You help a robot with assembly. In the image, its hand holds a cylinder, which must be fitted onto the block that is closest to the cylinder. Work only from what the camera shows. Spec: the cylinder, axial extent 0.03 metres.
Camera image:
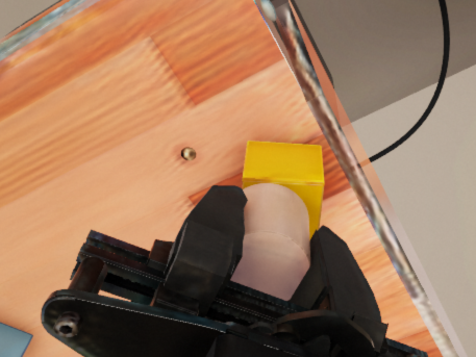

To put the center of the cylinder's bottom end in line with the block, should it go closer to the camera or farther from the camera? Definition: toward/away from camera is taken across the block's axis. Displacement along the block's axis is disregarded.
Farther
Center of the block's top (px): (281, 213)
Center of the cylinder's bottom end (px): (267, 218)
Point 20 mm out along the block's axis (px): (280, 245)
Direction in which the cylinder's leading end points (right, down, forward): [-0.01, -0.57, 0.82]

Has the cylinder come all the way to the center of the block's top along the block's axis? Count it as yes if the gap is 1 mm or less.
No
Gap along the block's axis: 8 mm
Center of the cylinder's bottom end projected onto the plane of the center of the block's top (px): (268, 206)
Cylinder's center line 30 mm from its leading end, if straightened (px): (263, 272)
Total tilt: 2°
